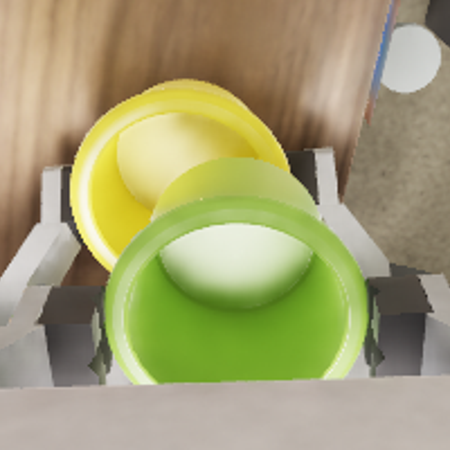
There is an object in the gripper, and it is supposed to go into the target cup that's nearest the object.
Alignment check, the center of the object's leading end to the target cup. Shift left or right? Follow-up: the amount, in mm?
left, 13.2 mm

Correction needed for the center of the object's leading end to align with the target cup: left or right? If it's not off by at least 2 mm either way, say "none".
left

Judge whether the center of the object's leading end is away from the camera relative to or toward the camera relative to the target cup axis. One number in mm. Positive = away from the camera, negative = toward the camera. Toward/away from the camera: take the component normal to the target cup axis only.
0.8

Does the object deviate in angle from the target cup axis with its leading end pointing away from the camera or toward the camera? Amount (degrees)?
toward, 1 degree
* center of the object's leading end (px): (236, 238)
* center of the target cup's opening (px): (181, 201)
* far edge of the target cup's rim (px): (178, 282)
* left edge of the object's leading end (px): (149, 232)
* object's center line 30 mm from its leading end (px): (236, 304)
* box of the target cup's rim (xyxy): [90, 113, 272, 282]
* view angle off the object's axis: 26 degrees
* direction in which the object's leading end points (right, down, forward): [-0.03, -0.49, 0.87]
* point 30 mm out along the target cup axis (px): (175, 254)
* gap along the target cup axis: 17.9 mm
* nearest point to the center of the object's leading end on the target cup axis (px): (178, 231)
